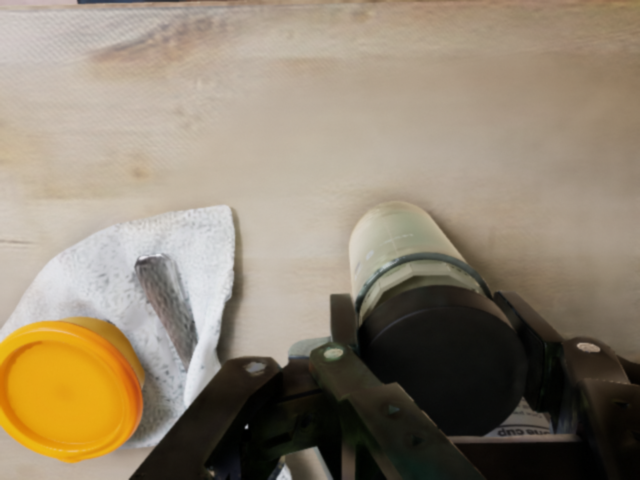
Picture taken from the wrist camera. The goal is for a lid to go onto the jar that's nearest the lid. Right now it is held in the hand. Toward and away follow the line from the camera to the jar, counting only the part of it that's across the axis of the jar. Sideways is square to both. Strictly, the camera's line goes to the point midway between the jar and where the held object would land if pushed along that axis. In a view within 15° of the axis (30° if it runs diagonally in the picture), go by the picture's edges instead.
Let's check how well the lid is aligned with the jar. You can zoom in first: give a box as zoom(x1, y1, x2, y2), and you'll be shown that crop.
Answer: zoom(350, 220, 590, 460)
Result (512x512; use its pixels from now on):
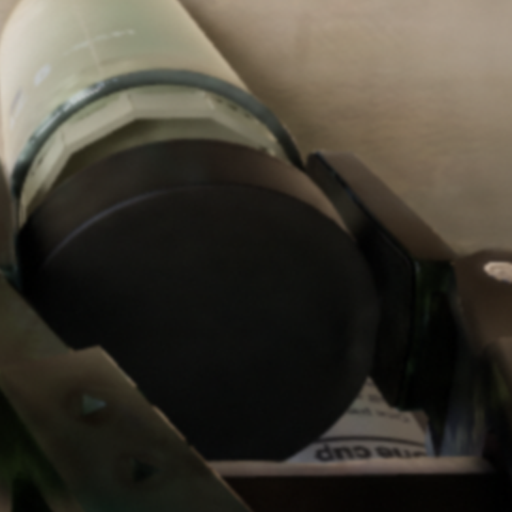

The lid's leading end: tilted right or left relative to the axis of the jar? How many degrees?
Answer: 0°

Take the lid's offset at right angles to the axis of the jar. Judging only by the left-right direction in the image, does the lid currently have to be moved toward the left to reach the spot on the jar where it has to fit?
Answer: No

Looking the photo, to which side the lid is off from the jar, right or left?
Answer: Left

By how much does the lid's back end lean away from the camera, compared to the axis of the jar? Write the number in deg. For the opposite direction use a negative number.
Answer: 7

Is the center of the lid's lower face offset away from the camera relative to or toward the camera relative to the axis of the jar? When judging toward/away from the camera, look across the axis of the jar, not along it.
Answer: away

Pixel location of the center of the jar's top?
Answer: [169, 243]

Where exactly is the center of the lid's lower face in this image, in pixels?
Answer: [174, 293]

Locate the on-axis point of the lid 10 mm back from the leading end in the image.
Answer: [191, 339]

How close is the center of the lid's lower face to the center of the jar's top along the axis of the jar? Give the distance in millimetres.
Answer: 10.3 mm

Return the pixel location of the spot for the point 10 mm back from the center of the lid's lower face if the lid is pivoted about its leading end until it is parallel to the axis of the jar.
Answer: [188, 331]

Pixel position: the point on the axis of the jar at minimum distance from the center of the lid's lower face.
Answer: [182, 276]

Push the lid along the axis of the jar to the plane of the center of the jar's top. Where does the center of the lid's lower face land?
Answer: [161, 259]
